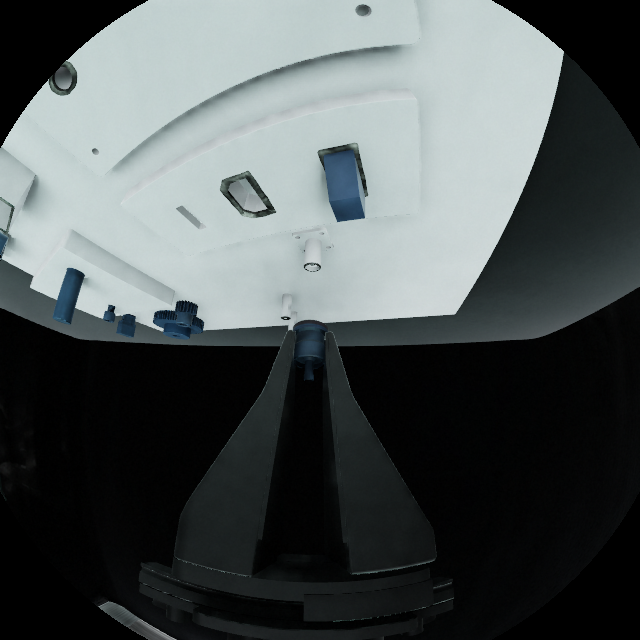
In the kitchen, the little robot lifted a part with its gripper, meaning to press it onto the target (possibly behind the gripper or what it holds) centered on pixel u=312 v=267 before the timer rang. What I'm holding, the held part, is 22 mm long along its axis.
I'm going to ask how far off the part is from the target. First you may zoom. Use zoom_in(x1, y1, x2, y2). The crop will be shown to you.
zoom_in(230, 220, 430, 420)
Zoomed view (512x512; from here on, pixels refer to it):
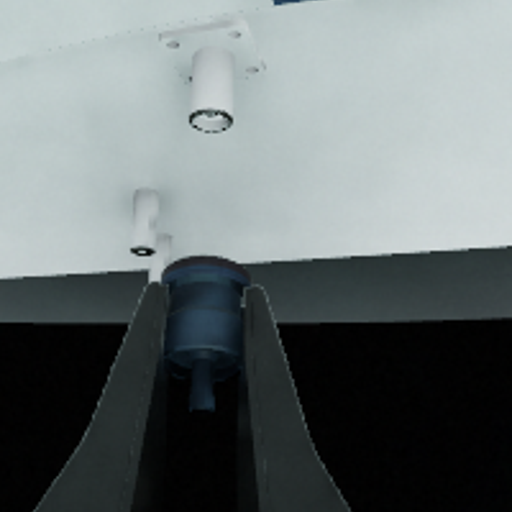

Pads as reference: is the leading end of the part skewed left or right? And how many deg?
0 degrees

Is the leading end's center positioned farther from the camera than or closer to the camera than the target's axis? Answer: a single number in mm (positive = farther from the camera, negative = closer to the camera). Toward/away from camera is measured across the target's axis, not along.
-9.7

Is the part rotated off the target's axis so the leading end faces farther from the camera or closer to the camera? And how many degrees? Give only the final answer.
farther, 16 degrees

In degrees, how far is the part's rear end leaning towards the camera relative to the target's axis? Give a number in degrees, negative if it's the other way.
16

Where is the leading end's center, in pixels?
[206, 278]

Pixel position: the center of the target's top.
[210, 122]

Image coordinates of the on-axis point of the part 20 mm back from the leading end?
[201, 400]

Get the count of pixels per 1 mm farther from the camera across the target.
2.6

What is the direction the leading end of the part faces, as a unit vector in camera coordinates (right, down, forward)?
[0.01, -0.84, 0.55]

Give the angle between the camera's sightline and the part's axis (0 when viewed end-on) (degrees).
59 degrees

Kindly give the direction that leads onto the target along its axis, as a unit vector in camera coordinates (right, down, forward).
[0.03, -0.95, 0.30]

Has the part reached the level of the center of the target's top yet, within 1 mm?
no

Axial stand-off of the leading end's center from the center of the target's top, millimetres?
32.9 mm

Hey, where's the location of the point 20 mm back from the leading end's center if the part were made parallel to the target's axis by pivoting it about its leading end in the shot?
[201, 408]

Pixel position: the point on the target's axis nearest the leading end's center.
[203, 293]

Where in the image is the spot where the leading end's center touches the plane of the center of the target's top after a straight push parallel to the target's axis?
[214, 95]
